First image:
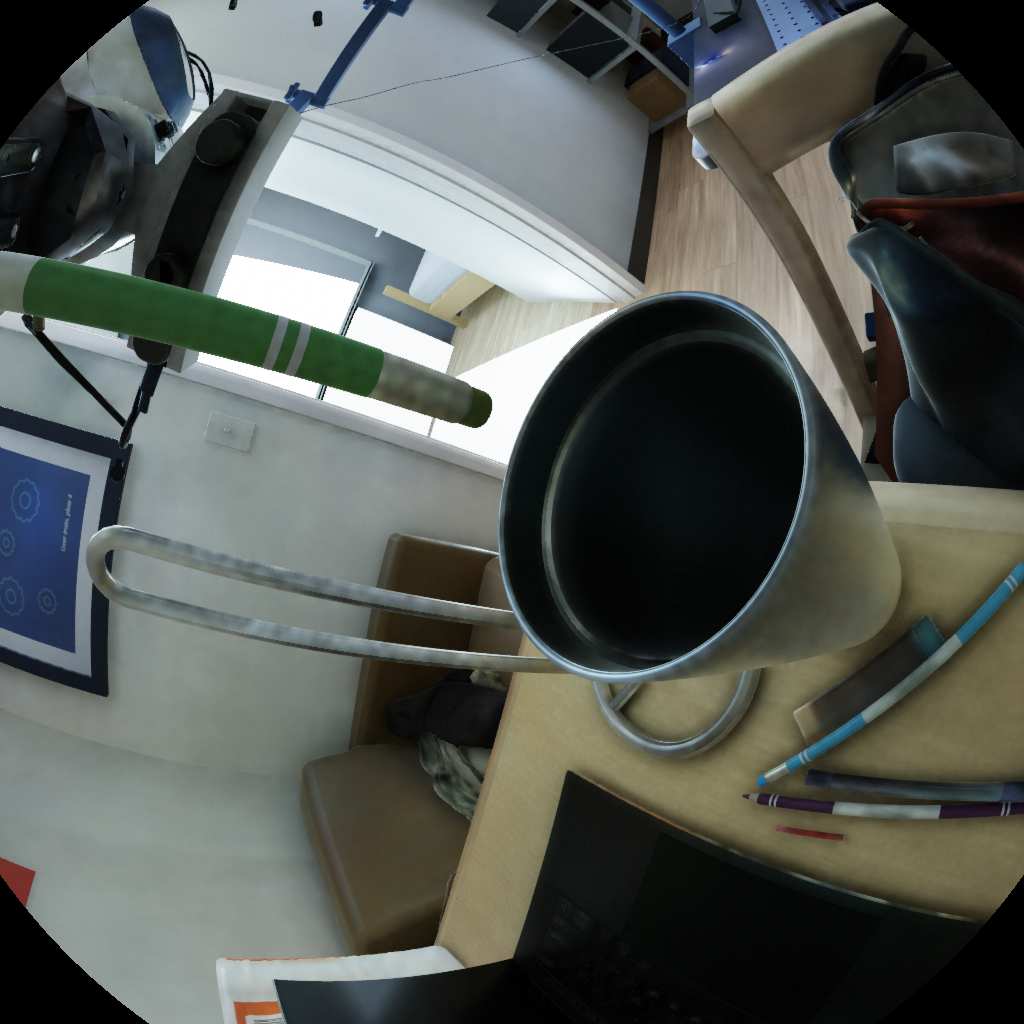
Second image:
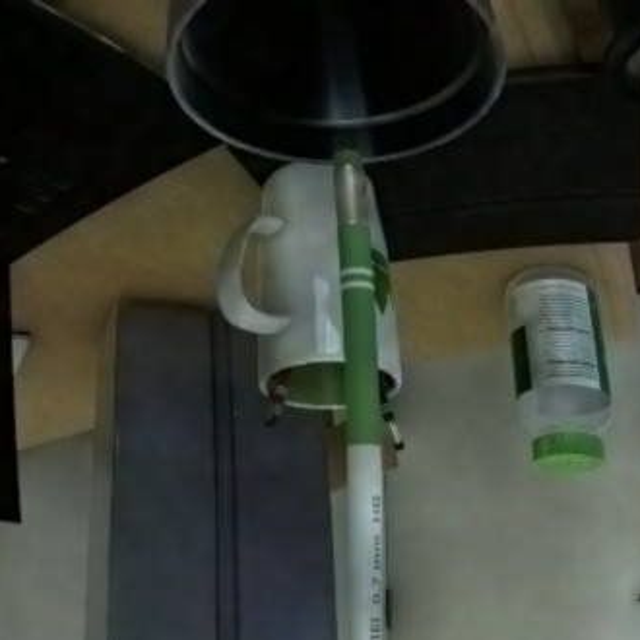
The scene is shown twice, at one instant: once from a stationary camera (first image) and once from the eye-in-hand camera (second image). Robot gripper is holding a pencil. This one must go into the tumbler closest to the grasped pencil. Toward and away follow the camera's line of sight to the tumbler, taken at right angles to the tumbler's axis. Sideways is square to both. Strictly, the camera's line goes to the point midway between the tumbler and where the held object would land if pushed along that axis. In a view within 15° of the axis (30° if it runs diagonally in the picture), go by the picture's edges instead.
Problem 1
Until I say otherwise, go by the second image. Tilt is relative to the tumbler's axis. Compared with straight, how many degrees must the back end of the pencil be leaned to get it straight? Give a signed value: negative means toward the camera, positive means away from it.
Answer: -10°
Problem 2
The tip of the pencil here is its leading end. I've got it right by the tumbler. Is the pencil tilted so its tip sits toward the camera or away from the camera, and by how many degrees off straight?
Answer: Tip toward the camera, 10°
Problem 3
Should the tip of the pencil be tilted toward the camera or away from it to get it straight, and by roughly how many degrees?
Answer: Away from the camera, 10°
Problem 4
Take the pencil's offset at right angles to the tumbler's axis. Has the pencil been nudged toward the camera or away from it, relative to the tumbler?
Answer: Toward it
